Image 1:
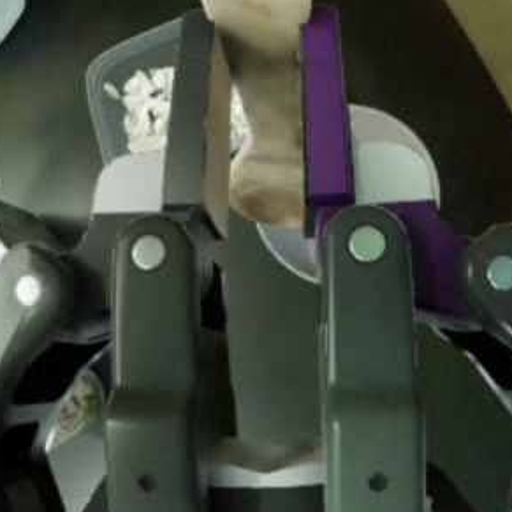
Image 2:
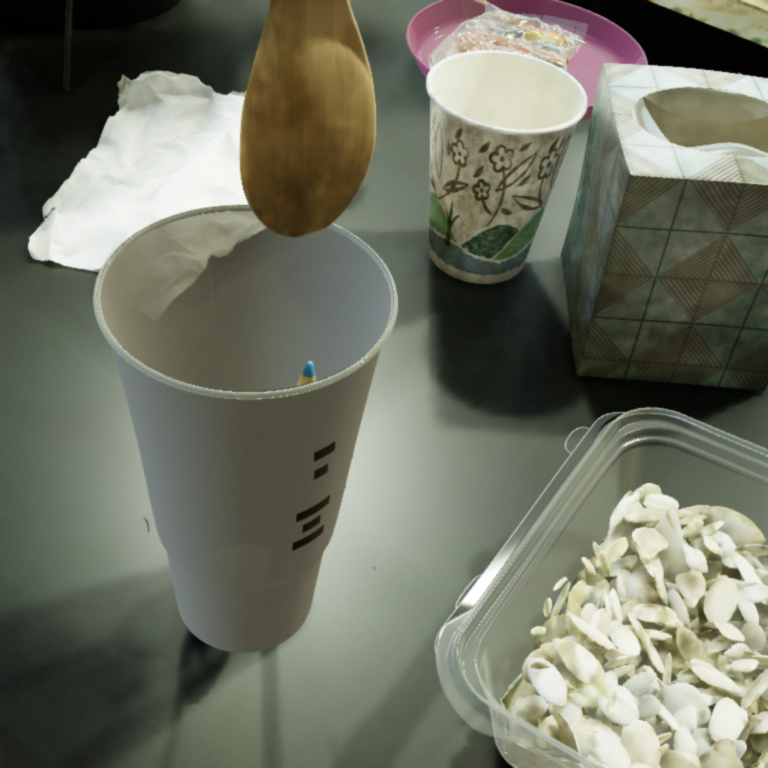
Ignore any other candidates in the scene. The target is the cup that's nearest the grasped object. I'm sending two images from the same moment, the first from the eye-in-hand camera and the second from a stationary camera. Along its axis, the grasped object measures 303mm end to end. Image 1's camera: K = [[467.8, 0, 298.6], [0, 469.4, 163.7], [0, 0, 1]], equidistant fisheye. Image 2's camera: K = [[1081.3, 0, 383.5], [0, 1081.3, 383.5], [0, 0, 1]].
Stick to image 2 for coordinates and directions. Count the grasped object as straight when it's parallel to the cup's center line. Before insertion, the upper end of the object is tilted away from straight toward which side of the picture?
Left

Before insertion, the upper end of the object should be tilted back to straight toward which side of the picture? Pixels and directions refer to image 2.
Right

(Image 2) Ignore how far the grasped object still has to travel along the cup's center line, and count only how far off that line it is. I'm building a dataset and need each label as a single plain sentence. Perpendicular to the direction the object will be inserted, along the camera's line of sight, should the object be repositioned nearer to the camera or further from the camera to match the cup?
It should be repositioned nearer to the camera.

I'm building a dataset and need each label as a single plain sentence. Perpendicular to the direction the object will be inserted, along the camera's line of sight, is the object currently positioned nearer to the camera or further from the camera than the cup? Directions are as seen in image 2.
It is positioned further from the camera.

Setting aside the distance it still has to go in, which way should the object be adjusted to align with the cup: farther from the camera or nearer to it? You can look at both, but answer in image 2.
Nearer

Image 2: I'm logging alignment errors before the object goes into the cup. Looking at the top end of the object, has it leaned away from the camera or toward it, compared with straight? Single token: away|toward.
toward

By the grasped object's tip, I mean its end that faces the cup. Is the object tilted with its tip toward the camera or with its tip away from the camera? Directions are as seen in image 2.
It's tilted 2° with its tip away from the camera.

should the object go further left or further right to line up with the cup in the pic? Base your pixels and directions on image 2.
further left

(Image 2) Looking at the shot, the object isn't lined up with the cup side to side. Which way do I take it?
Left
